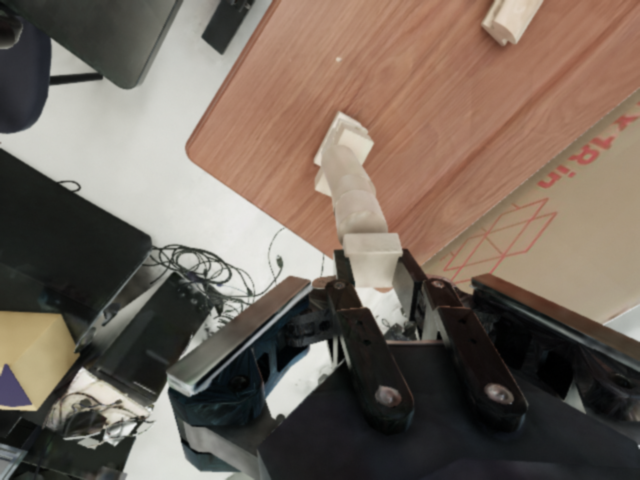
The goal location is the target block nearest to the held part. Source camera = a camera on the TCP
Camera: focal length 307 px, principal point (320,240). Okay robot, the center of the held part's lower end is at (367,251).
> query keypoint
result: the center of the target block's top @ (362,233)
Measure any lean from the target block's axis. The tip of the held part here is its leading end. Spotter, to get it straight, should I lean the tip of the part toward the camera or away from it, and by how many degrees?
Away from the camera, 13°
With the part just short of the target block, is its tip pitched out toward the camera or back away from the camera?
Out toward the camera
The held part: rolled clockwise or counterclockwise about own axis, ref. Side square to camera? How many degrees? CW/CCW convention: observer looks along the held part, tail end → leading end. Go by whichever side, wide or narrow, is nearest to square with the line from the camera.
clockwise, 12 deg
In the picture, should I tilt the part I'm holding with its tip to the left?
Yes
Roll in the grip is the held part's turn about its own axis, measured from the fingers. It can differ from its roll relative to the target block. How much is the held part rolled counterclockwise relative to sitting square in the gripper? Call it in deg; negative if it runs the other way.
1
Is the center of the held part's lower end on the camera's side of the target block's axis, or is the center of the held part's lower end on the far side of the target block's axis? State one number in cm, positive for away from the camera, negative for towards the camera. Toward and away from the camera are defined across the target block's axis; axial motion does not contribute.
0.94
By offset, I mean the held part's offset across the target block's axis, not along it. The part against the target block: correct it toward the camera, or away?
toward the camera
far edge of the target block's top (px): (368,253)
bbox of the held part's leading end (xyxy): [340, 232, 397, 268]
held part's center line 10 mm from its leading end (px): (369,264)
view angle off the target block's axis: 31 deg
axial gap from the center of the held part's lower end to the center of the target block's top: 0.46 cm
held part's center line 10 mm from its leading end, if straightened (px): (370,261)
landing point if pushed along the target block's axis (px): (366,247)
